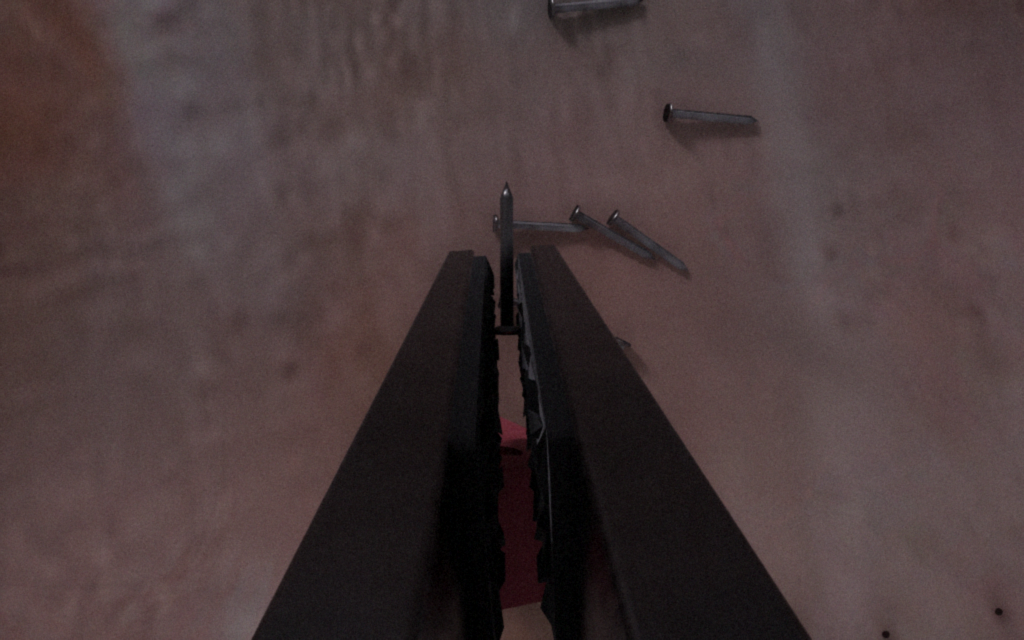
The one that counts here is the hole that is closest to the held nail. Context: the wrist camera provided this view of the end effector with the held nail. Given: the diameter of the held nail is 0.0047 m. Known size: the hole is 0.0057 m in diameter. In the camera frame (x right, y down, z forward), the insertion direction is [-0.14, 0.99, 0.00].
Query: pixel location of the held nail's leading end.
(507, 333)

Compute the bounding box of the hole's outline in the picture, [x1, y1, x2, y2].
[489, 446, 523, 455]

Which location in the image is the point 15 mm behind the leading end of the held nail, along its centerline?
(506, 239)

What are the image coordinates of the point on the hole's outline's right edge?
(523, 453)

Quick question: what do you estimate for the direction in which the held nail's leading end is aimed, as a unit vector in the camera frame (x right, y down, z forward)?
[0.00, 1.00, 0.09]

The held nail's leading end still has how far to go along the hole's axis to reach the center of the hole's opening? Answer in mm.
20 mm

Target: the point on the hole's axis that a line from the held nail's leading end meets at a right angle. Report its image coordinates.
(522, 335)

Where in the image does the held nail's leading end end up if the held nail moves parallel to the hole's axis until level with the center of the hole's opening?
(490, 453)

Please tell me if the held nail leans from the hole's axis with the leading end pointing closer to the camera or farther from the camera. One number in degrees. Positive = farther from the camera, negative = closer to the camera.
5.3

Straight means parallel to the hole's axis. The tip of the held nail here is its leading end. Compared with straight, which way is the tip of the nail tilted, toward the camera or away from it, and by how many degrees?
Away from the camera, 5.3°

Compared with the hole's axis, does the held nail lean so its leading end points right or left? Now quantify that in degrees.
7.8° right

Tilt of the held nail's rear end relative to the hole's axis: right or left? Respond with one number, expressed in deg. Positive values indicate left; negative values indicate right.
7.8

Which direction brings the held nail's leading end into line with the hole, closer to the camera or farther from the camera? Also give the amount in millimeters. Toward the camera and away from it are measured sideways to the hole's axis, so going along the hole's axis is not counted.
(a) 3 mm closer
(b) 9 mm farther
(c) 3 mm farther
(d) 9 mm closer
c
